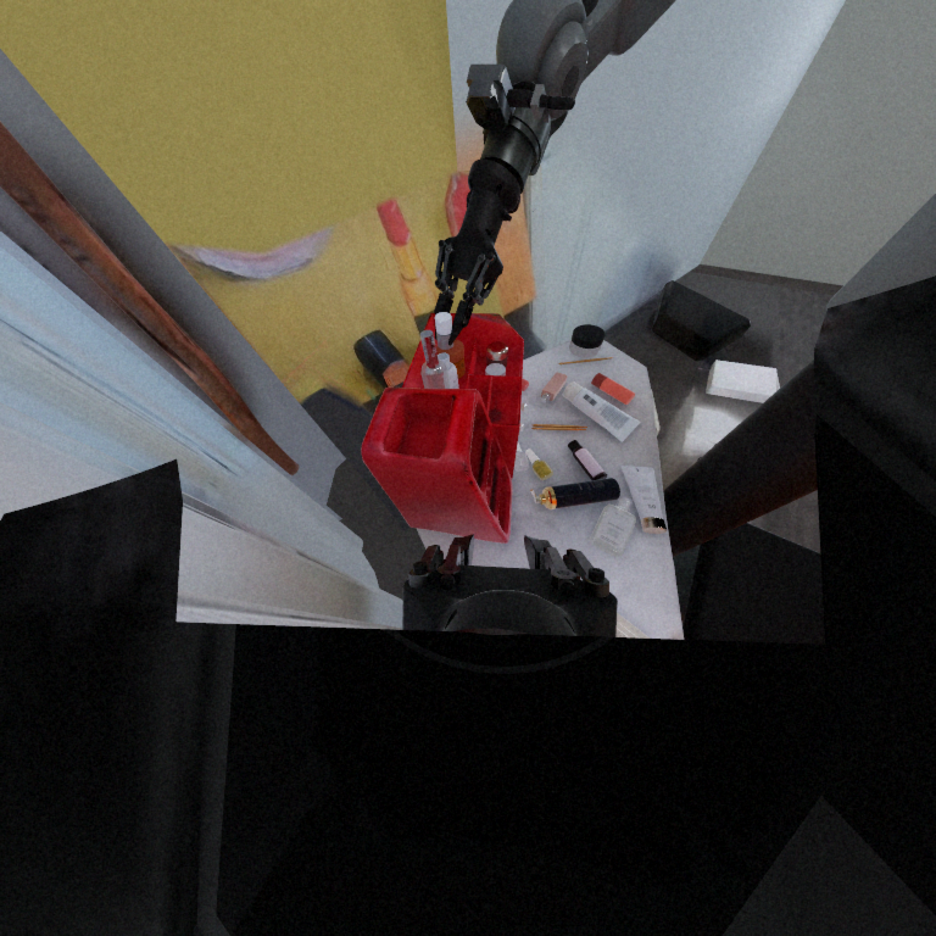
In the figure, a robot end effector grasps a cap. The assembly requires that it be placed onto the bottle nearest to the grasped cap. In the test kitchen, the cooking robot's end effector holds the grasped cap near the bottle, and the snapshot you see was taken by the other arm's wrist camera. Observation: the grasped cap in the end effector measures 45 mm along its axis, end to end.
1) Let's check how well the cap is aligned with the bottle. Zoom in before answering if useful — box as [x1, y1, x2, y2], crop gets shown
[380, 270, 510, 400]
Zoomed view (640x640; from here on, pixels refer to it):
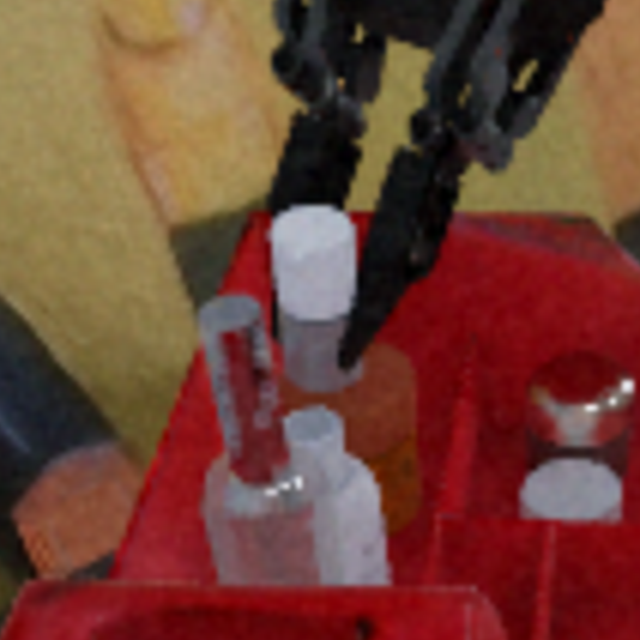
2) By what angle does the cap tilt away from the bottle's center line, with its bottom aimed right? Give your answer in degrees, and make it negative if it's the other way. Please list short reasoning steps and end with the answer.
Bottom at (325, 369)
30 mm back along its center line: (316, 276)
If it were straight, that would be at (311, 275)
The difference has a component of 4.9 px right
At about 3.4 px/mm, that's 4.9 / 3.4 = 1.4 mm
Its top leans asin(1.4 / 30) = 3° that way, so its bottom points left
Answer: -3
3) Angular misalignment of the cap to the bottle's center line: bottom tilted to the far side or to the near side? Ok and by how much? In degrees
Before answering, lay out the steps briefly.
If it were straight, the cap would be seen about 58° from end-on
It's seen about 56° from end-on
Its top leans 58 - 56 = 2° to the near side, so its bottom points to the far side
Answer: far side, 2°
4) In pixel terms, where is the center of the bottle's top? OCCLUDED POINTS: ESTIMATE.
(310, 425)
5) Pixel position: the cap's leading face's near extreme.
(328, 393)
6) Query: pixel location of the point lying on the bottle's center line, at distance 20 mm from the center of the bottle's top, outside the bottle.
(301, 368)
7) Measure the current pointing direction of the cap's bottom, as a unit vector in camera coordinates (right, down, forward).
[0.01, 0.53, 0.85]
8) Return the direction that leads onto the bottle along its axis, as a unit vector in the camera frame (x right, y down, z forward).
[0.07, 0.54, 0.84]
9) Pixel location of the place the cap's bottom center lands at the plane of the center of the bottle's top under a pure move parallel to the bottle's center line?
(331, 413)
